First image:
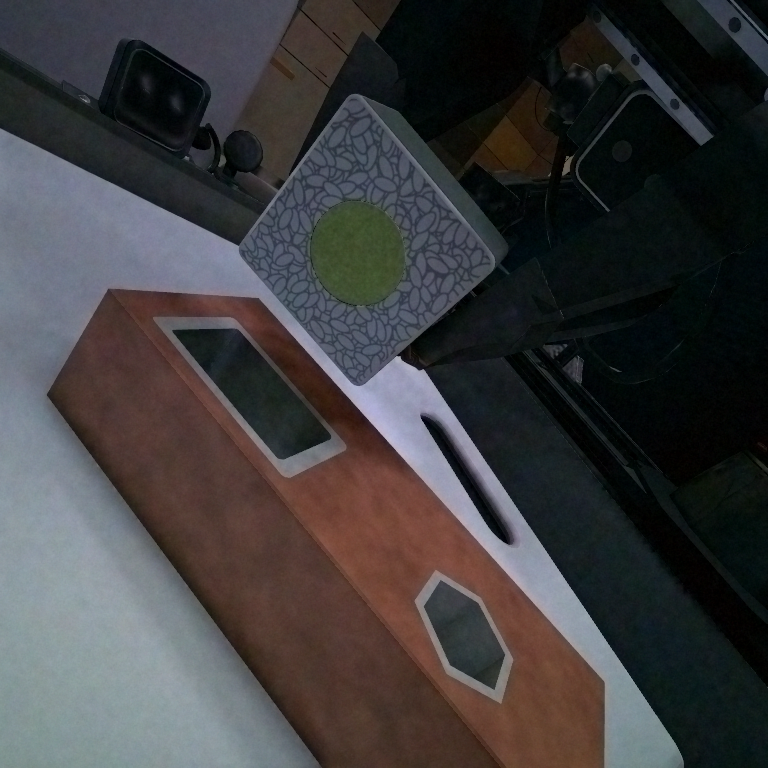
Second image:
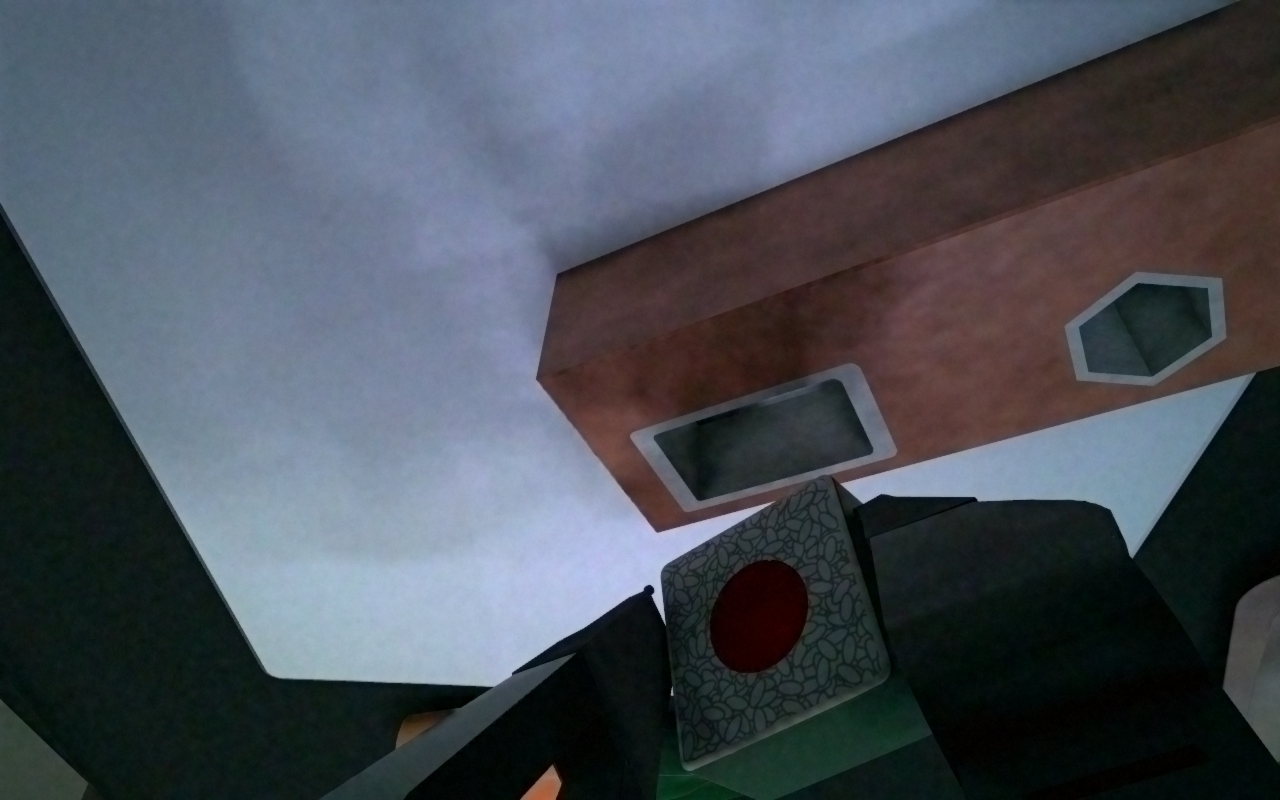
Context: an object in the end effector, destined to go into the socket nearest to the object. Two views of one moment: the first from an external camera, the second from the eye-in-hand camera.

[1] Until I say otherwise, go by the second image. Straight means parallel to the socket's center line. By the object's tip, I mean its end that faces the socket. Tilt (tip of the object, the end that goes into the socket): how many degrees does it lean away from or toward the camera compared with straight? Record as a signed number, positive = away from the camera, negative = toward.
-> -2.1°
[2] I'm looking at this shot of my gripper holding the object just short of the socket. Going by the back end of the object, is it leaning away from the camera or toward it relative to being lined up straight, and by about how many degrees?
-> Away from the camera, 2.1°
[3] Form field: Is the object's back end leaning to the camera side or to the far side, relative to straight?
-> The back end leans 2.1° to the far side.
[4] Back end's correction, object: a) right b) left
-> b
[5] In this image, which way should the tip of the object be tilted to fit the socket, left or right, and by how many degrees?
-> Right, 9.4 degrees
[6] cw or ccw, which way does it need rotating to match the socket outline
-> cw
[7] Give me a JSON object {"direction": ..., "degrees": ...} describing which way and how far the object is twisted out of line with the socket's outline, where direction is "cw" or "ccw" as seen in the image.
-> {"direction": "ccw", "degrees": 12.8}
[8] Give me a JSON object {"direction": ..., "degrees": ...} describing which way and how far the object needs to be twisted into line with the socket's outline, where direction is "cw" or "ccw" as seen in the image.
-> {"direction": "cw", "degrees": 12.8}
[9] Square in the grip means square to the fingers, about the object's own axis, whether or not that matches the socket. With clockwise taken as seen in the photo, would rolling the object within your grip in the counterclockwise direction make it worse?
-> Yes
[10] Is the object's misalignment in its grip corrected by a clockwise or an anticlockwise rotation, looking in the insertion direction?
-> Clockwise
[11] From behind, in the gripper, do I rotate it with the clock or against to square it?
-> with
